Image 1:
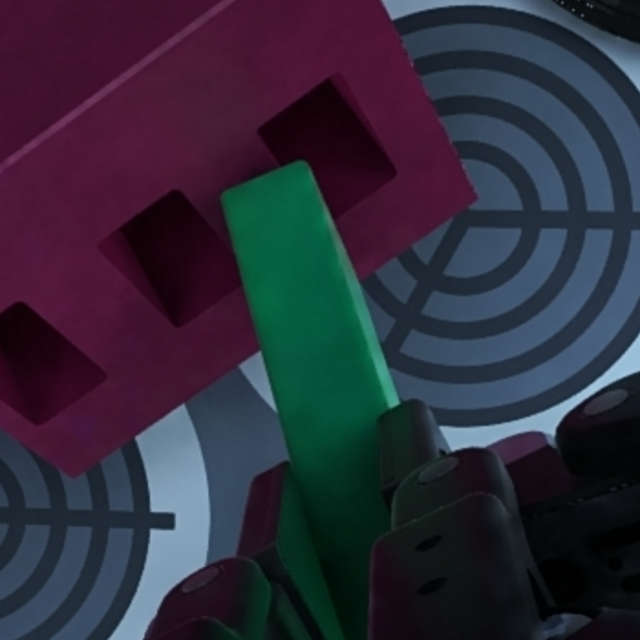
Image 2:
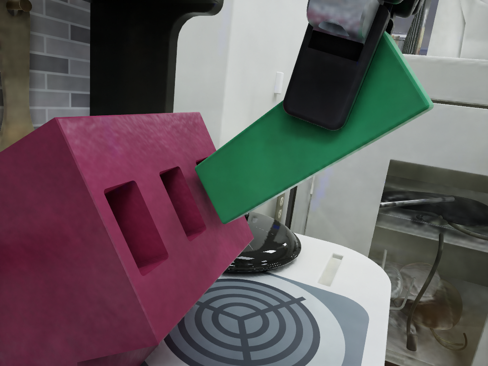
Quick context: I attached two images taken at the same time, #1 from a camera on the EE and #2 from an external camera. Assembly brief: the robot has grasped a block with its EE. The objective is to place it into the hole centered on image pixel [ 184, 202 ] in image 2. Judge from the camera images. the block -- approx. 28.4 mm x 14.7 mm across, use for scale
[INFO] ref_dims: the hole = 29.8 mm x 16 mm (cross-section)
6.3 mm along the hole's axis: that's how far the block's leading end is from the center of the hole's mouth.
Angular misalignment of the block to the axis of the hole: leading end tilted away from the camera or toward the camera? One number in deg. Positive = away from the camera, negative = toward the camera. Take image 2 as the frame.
11
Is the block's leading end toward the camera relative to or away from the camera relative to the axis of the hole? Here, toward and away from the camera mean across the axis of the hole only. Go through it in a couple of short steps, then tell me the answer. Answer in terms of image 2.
Image 2: leading end at (217, 193), hole at (184, 202)
Image 1: leading end at (289, 233), hole at (177, 262)
Let g be the gap along the axis, d the offset away from image 2's camera, and s the offset downward in image 2
s ≈ 1.7 mm
In image 2 it looks 15.1 mm out along the axis: 0.84 g + 0.54 d = 15.1
In image 1 it looks 18.1 mm across the axis (right is positive): 1.0 d + 0.09 s = 18.1
Solving: g = 6.4 mm, d = 17.9 mm
Answer: Away
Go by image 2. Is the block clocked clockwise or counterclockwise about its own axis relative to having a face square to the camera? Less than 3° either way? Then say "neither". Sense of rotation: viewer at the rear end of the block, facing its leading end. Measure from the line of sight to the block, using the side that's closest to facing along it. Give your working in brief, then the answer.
Across its leading end, its midline runs from (203, 165) to (231, 221)
Square to the camera, that would run from (199, 166) to (234, 219)
So it's rolled about 10° clockwise
Answer: Clockwise
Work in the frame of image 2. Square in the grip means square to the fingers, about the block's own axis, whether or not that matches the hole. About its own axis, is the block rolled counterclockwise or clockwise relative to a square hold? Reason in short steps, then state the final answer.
Across its leading end, its midline runs from (203, 165) to (231, 221)
Square in the fingers, that would run from (201, 166) to (233, 220)
So it's rolled about 6° clockwise
Answer: Clockwise
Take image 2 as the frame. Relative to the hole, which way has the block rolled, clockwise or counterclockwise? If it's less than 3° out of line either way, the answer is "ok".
Clockwise
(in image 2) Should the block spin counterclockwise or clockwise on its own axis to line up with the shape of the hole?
Counterclockwise
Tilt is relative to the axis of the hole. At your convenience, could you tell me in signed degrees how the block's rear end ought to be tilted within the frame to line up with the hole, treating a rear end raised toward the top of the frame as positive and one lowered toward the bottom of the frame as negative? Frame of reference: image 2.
-9°
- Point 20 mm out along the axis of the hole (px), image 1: (226, 347)
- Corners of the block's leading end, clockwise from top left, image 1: (216, 189), (304, 153), (355, 272), (275, 304)
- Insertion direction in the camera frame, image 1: [-0.42, -0.75, 0.51]
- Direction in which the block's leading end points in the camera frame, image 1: [-0.20, -0.76, 0.61]
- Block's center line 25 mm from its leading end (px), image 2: (257, 167)
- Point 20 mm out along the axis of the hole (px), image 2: (224, 185)
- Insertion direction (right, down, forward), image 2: [-0.86, 0.34, 0.39]
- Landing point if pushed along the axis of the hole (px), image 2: (205, 197)
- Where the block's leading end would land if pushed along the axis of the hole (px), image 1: (272, 207)
